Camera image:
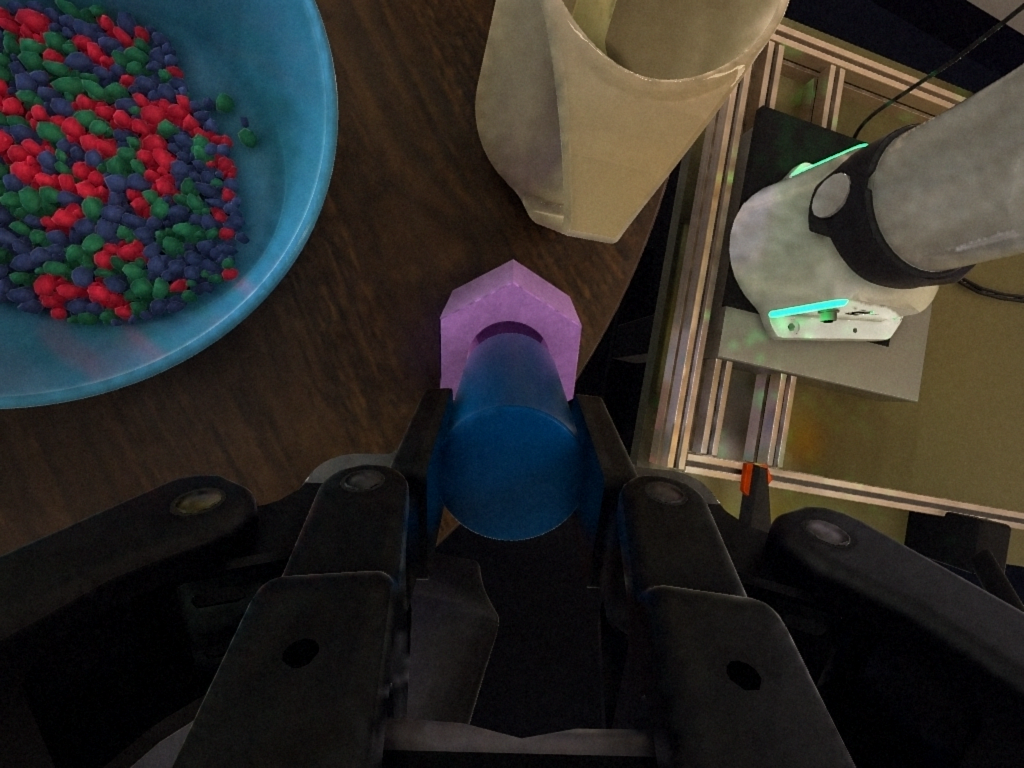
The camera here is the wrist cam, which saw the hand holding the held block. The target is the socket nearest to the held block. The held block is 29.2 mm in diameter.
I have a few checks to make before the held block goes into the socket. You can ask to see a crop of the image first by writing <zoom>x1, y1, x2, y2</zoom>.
<zoom>330, 270, 680, 620</zoom>
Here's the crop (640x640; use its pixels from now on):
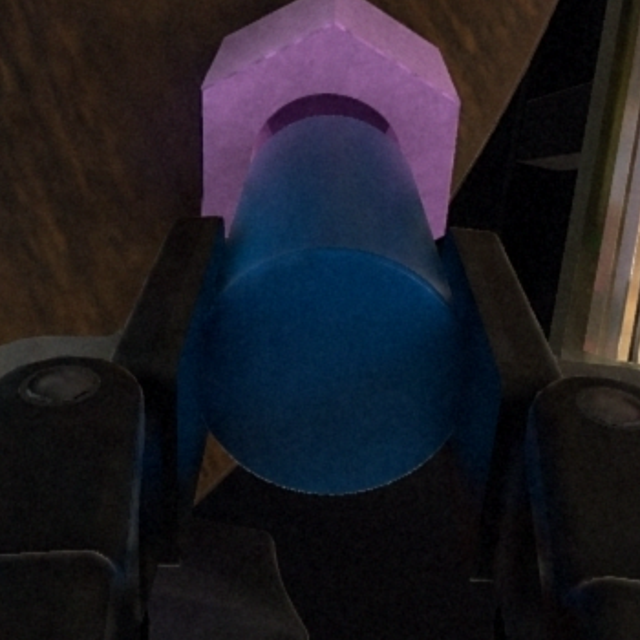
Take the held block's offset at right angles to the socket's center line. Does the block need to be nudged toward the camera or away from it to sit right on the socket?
Away from it
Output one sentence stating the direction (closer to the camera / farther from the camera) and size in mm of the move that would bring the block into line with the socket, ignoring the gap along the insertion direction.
Move it 3.9 mm farther from the camera.
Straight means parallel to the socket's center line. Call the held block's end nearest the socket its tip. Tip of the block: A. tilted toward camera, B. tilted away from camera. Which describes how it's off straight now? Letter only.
B
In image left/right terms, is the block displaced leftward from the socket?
No
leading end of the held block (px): (329, 198)
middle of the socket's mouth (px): (326, 166)
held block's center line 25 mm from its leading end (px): (330, 254)
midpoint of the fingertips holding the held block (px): (331, 292)
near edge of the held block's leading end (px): (331, 114)
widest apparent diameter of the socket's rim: 152 px
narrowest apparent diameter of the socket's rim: 140 px
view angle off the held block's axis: 18°
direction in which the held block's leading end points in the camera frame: [-0.01, -0.33, 0.94]
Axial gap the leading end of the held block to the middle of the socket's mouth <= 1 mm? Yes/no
no
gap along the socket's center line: 23.4 mm
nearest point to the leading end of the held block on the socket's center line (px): (325, 218)
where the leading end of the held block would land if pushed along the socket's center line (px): (330, 147)
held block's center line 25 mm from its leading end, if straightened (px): (328, 271)
